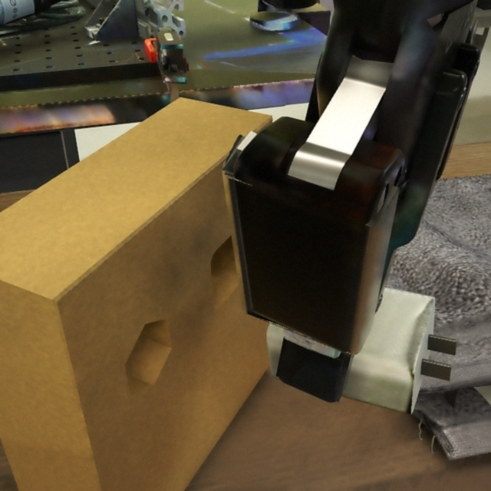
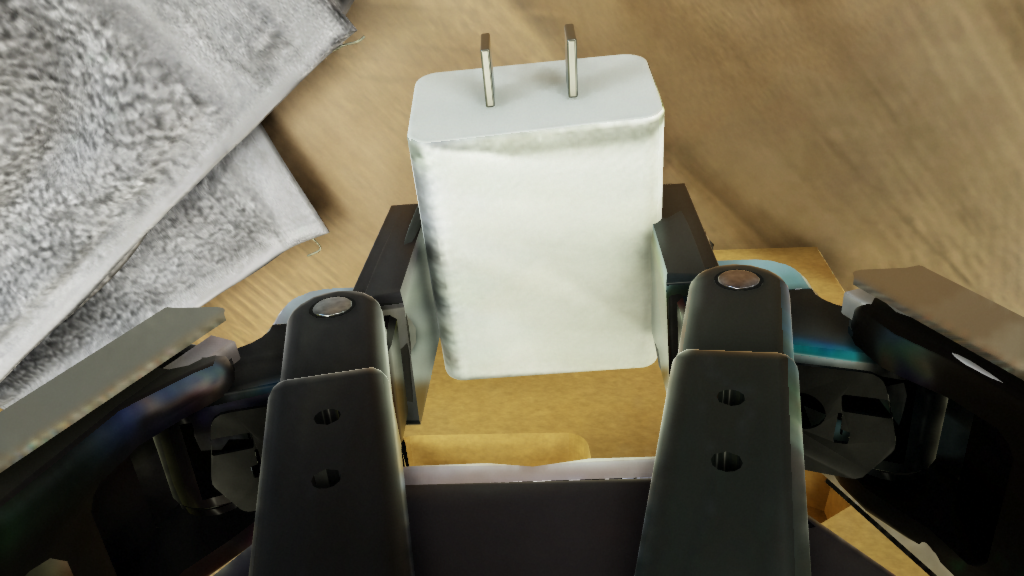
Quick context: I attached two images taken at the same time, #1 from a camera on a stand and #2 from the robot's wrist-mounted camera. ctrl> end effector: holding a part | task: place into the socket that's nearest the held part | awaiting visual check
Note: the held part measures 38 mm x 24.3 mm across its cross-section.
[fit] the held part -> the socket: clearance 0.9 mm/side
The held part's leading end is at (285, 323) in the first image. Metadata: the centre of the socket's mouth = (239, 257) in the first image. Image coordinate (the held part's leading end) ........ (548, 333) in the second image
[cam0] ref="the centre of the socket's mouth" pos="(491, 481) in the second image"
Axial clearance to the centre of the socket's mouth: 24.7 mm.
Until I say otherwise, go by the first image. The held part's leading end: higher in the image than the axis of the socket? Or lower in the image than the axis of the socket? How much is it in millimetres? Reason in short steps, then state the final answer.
Leading end at (285, 323), socket at (239, 257)
Gap along the axis ≈ 24.7 mm
Pushed straight in, it lands at (224, 302)
Its miss has a component of 48.1 px down in the image
Scale that way ≈ 2.72 px/mm
Offset = 48.1 / 2.72 = 17.7 mm
Answer: Lower, 17.7 mm
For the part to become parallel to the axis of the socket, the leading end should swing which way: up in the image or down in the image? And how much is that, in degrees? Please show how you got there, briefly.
Leading end at (285, 323)
50 mm back along its center line: (429, 355)
If it were straight, that would be at (426, 370)
The difference has a component of 15.9 px up in the image
At about 3.11 px/mm, that's 15.9 / 3.11 = 5.1 mm
Its tail end leans asin(5.1 / 50) = 6° that way, so its leading end points down in the image
Answer: Up, 6 degrees
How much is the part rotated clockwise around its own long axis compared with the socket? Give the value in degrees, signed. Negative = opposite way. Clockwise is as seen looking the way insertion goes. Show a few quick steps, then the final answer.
Across its leading end, its midline runs from (283, 295) to (287, 349)
Matched to the socket, that would run from (283, 296) to (287, 349)
So it's rolled about 1° clockwise
Answer: 1
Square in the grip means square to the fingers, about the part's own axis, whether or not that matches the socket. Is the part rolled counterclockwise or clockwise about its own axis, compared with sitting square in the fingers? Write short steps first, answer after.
Across its leading end, its midline runs from (283, 295) to (287, 349)
Square in the fingers, that would run from (284, 295) to (286, 349)
So it's rolled about 2° counterclockwise
Answer: Counterclockwise
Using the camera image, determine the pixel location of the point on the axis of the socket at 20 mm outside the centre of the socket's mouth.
(288, 271)
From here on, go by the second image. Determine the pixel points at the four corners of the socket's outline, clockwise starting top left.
(394, 436), (589, 429), (603, 532), (378, 540)
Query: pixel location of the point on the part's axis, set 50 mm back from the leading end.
(528, 83)
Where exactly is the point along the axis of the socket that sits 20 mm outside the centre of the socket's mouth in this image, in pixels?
(486, 401)
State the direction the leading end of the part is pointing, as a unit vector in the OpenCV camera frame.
[0.09, 0.78, 0.62]
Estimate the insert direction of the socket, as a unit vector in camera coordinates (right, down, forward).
[0.03, 0.83, 0.56]
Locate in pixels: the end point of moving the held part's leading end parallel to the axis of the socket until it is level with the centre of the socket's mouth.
(549, 430)
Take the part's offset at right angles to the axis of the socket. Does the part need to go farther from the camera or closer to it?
Closer to the camera, by 13.3 mm.
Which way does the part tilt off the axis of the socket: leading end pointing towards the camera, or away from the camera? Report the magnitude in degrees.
Away, 5 degrees
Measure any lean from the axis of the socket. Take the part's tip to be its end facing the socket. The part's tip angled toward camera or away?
away
